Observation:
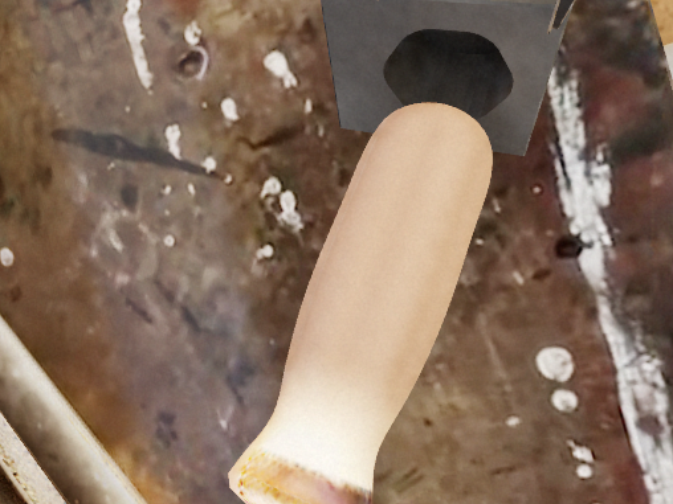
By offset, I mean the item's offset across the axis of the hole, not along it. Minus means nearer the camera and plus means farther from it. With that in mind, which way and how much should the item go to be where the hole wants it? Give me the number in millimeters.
-2 mm
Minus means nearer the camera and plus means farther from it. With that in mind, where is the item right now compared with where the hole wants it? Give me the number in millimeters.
+2 mm
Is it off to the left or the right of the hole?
right
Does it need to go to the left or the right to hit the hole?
left
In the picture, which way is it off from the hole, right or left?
right
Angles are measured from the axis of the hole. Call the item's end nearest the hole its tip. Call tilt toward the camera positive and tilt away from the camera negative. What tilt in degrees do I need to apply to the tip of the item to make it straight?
-2.3°
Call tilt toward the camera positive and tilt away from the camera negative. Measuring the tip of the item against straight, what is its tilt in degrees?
+2.3°
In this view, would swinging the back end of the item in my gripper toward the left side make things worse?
Yes
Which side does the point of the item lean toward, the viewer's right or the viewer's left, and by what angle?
The viewer's right, 1.5°
